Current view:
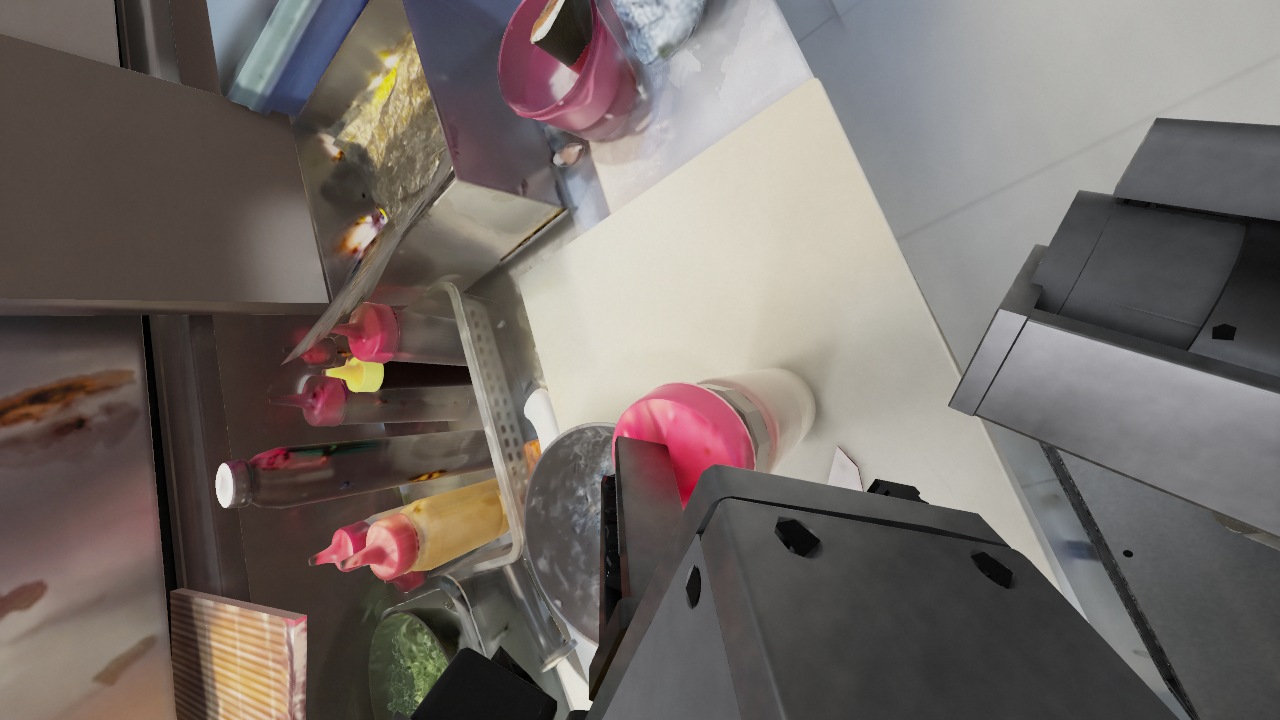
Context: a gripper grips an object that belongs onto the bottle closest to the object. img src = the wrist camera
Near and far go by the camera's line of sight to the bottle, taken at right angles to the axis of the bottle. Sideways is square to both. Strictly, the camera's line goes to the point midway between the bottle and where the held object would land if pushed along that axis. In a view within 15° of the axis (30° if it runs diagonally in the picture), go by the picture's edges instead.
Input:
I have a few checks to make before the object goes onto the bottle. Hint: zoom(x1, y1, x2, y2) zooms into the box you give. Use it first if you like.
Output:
zoom(560, 320, 790, 550)
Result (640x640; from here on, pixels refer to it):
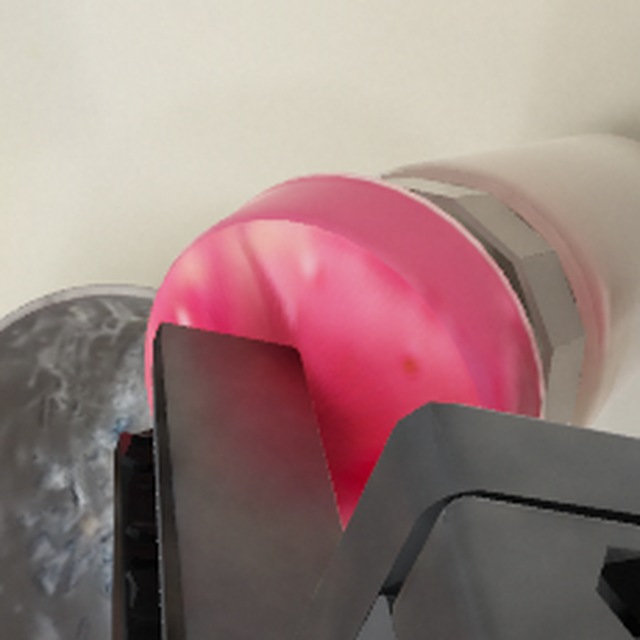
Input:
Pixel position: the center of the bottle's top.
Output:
(386, 350)
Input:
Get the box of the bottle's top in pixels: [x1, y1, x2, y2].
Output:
[242, 183, 548, 520]
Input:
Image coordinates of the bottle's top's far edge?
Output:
(251, 396)
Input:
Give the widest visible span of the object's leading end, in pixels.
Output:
403 px
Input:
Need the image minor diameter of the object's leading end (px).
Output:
311 px
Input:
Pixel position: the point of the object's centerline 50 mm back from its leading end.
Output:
(159, 503)
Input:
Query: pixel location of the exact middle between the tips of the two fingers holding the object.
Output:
(205, 406)
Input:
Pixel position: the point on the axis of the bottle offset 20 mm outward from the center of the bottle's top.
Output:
(329, 370)
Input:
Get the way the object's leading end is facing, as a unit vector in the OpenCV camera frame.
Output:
[0.58, -0.20, 0.79]
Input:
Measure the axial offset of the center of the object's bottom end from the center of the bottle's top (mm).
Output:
9.3 mm
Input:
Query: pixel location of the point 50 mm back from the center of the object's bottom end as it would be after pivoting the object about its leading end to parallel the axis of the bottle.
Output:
(179, 423)
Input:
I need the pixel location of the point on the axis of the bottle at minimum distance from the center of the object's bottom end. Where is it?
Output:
(361, 359)
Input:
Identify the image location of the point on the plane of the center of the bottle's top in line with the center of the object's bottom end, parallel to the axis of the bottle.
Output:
(384, 353)
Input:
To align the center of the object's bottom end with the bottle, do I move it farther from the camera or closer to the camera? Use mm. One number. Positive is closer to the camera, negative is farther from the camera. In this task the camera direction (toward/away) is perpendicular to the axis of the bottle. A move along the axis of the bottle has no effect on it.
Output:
0.6
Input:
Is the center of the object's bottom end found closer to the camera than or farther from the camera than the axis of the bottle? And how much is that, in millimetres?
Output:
farther, 0.6 mm
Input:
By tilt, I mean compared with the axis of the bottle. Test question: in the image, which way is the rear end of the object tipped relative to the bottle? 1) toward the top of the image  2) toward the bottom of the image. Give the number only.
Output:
2
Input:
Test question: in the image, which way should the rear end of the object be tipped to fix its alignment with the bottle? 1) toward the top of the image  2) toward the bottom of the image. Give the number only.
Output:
1
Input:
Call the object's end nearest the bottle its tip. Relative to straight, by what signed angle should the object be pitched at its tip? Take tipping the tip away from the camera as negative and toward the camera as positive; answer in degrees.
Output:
-9°
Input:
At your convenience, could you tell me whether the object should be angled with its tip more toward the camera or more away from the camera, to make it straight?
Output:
Away
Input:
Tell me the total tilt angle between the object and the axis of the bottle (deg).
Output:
13°
